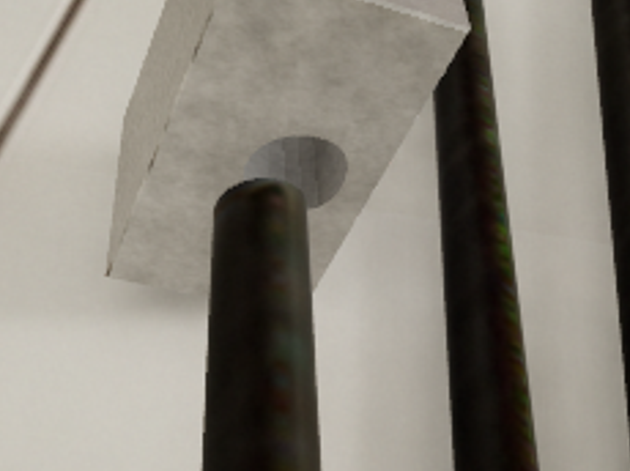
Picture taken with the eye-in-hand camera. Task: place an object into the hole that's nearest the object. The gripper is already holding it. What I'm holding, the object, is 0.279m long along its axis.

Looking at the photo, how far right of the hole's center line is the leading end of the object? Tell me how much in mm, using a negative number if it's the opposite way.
-7.4
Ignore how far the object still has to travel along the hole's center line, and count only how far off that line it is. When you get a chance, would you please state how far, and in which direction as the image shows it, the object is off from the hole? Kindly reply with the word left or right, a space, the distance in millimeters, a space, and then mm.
left 7.4 mm
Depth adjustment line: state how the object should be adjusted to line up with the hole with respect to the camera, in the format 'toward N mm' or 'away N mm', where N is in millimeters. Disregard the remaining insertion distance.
away 11.6 mm
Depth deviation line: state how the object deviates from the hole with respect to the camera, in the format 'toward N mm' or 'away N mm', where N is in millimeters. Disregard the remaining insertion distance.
toward 11.6 mm
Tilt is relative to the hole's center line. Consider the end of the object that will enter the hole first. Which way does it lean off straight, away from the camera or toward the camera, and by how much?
Away from the camera, 5°
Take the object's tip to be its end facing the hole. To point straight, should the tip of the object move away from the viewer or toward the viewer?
toward
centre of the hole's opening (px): (297, 173)
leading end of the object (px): (261, 214)
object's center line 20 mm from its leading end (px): (262, 288)
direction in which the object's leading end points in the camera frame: [-0.06, -0.62, 0.78]
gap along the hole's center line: 22.9 mm
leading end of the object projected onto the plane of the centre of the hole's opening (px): (259, 134)
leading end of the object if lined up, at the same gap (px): (301, 253)
